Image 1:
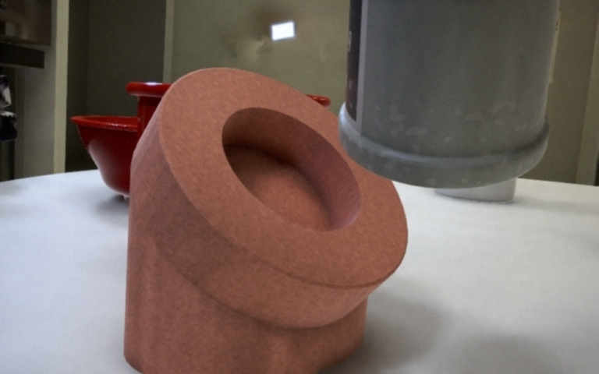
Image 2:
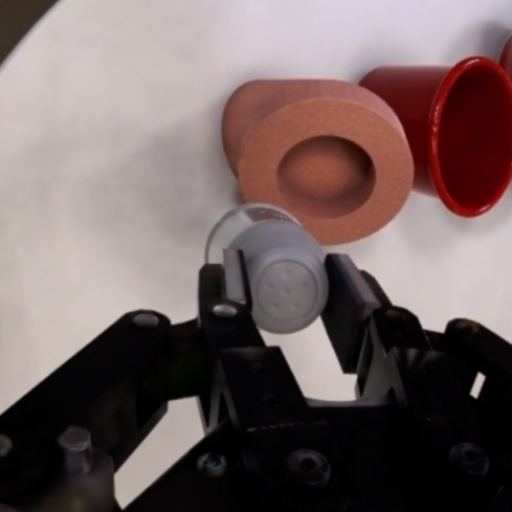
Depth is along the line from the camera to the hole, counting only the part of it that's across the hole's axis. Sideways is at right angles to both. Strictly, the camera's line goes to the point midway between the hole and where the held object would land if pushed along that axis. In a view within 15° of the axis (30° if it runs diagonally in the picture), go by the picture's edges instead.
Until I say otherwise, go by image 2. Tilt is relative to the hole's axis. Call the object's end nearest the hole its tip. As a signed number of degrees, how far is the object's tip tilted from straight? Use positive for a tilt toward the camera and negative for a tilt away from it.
-34°
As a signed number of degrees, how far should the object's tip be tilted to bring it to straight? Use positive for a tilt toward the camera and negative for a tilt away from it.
+34°
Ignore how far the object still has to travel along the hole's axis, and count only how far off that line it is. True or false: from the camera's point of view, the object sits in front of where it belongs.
False
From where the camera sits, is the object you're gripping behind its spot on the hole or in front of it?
Behind
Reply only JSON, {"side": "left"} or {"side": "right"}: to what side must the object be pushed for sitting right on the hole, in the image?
{"side": "right"}
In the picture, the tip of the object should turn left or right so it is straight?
right
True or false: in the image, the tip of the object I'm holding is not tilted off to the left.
False
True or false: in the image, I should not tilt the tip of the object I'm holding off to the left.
True
